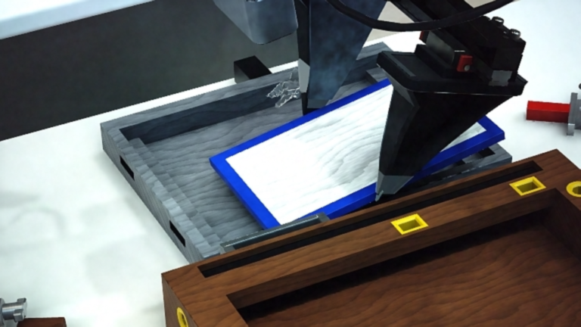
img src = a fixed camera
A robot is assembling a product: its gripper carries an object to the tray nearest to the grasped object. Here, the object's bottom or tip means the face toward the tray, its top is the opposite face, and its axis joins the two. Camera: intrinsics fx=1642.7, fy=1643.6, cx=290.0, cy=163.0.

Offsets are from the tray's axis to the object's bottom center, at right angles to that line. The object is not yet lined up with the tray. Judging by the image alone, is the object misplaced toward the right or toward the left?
Toward the right
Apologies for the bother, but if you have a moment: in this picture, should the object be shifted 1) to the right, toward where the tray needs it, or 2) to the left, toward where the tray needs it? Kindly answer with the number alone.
2
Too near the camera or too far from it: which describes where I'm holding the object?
Too near the camera.
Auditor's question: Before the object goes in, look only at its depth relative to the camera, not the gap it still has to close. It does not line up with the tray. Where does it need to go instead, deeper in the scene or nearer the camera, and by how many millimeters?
Deeper in the scene, 26 mm
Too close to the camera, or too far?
Too close.
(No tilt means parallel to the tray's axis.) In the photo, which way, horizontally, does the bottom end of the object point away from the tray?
Right
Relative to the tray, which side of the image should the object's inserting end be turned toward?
Left
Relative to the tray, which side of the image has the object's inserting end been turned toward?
Right
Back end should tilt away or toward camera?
away
